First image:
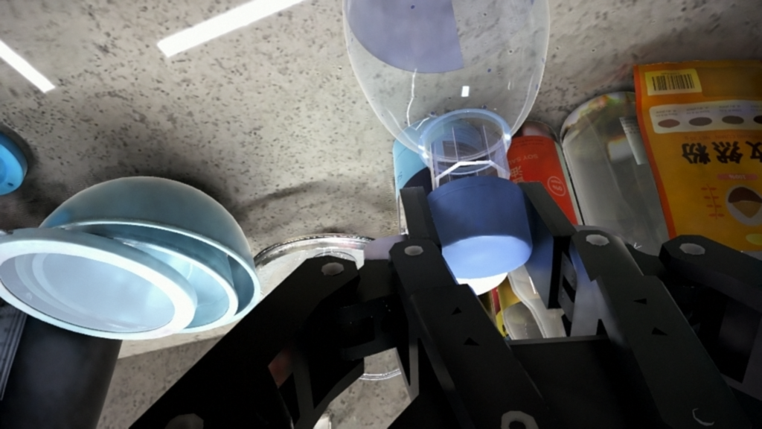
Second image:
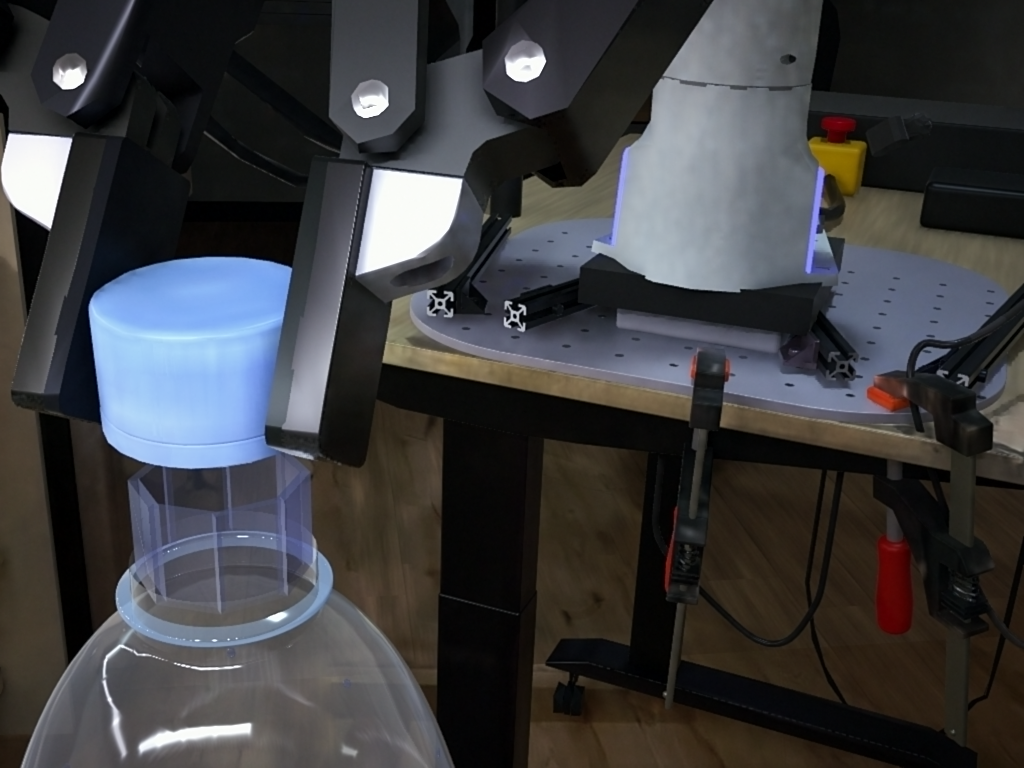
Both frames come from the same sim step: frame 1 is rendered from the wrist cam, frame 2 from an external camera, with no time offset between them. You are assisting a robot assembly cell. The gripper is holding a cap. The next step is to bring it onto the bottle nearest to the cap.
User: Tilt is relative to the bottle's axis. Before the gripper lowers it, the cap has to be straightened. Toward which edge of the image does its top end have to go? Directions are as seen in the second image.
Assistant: Right
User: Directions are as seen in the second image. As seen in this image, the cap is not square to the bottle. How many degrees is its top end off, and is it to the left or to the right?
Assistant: 2 degrees, to the left
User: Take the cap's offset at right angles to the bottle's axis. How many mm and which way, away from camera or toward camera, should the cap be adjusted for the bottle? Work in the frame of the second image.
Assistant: 2.1 mm toward the camera.
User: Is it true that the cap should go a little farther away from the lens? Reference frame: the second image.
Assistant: No
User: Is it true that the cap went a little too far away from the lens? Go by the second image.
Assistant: Yes
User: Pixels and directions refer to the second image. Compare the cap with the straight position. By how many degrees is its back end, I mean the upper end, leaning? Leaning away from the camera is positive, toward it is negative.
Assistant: -5°
